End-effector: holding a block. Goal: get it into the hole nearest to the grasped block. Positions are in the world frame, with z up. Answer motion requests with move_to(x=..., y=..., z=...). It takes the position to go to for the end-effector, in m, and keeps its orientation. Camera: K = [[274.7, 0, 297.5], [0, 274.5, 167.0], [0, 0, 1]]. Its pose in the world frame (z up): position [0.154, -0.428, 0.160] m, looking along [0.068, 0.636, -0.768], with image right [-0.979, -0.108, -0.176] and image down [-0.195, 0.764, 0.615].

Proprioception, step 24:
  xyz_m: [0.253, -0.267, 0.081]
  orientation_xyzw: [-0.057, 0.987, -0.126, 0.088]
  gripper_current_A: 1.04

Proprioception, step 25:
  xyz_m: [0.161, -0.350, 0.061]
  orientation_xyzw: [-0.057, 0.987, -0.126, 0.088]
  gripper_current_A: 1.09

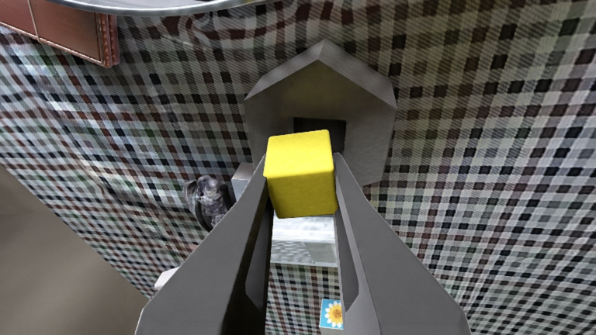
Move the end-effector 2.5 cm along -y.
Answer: move_to(x=0.161, y=-0.375, z=0.061)
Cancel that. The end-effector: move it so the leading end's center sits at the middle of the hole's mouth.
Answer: move_to(x=0.156, y=-0.346, z=0.043)
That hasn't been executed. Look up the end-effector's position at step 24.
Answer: [0.253, -0.267, 0.081]
